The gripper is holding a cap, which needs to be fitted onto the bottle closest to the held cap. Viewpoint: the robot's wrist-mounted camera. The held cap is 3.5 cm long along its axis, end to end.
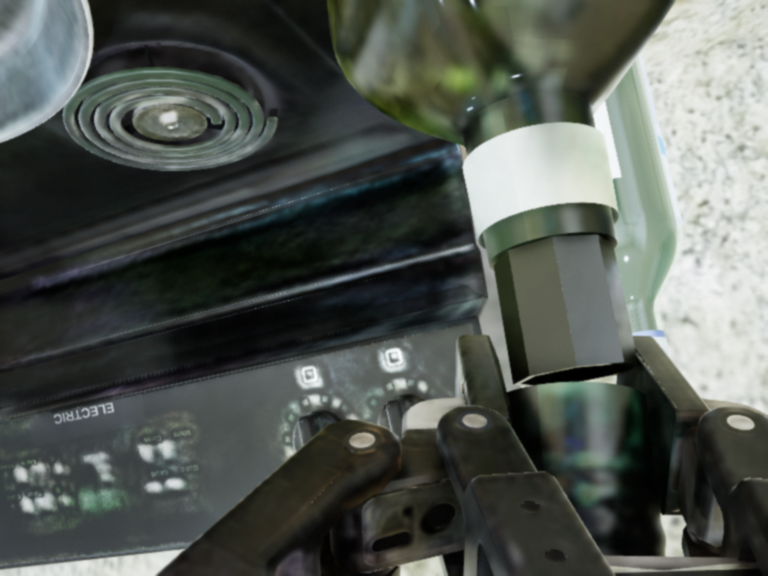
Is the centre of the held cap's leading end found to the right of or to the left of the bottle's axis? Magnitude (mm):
2.6 mm left
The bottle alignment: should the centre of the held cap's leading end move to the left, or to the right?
Right
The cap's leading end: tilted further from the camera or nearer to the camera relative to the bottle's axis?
Further
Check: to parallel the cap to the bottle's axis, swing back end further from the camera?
Yes
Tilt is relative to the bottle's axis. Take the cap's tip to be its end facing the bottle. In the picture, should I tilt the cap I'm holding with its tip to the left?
Yes
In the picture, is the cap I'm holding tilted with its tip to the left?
No
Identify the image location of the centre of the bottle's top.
(574,375)
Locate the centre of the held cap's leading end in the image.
(567,403)
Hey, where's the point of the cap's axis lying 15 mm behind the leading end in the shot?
(573,479)
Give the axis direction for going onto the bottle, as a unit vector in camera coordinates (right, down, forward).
[-0.12, -0.95, 0.28]
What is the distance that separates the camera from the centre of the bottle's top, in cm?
16.0 cm
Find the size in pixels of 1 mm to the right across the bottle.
5.0
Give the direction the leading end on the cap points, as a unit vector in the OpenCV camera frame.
[0.02, -0.91, 0.41]
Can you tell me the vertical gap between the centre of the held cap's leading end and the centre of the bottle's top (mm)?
5.7
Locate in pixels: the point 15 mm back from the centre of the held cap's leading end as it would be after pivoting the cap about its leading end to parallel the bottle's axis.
(581,479)
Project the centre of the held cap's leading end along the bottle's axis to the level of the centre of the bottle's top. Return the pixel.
(561,376)
